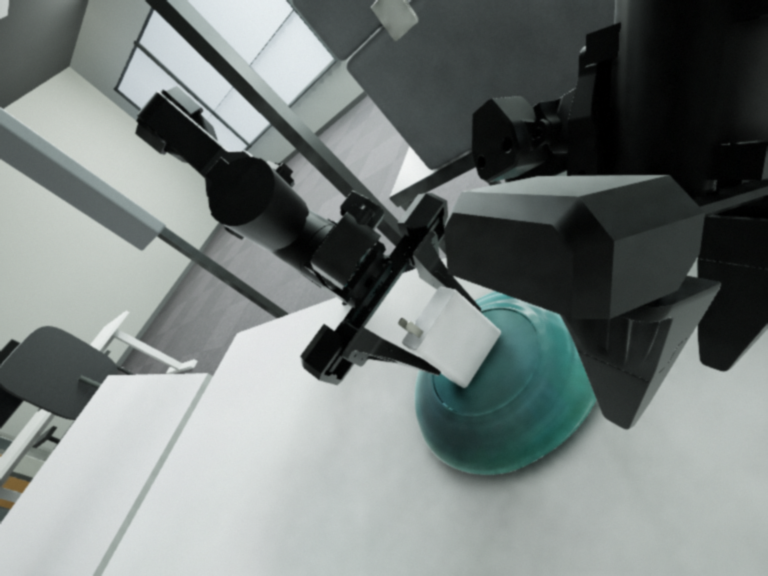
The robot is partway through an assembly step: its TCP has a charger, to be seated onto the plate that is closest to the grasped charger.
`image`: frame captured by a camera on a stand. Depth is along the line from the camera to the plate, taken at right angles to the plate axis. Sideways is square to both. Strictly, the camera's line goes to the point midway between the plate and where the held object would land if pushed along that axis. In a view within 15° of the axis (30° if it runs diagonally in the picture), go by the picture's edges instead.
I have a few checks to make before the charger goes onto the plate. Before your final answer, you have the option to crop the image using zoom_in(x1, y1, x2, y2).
zoom_in(350, 230, 590, 470)
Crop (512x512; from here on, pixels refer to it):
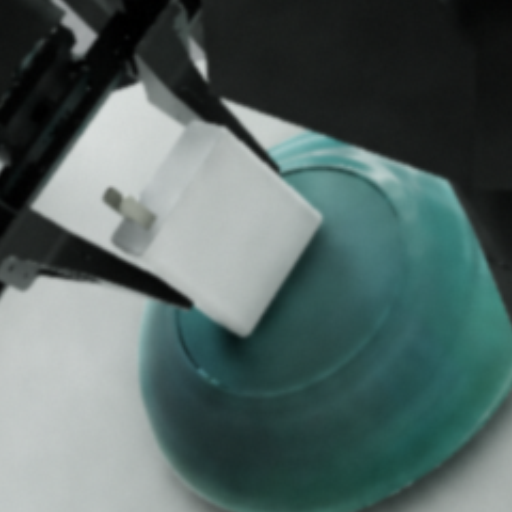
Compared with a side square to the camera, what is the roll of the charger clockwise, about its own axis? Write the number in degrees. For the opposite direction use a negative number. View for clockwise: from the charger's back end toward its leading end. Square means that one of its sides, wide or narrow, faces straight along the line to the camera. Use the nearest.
-10.6
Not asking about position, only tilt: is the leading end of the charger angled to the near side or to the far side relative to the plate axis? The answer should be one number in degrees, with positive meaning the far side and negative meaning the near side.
-5.1
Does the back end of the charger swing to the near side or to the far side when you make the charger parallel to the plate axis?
Near side
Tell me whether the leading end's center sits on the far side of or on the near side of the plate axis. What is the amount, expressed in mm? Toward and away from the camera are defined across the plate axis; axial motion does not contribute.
5.8 mm to the far side
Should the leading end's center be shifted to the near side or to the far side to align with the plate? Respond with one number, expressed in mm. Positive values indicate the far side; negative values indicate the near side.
-5.8
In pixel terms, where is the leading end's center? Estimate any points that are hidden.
x=266, y=268
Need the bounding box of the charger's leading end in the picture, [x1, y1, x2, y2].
[209, 203, 326, 340]
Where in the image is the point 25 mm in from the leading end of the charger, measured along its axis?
x=228, y=236
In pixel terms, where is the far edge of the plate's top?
x=210, y=213
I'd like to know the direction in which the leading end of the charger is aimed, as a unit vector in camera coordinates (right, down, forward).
[0.71, 0.58, 0.41]
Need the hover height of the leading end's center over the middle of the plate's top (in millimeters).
1.9
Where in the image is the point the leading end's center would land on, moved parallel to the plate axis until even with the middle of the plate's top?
x=269, y=270
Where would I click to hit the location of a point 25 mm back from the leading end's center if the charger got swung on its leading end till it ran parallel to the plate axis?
x=232, y=237
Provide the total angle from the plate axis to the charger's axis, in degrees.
5.5
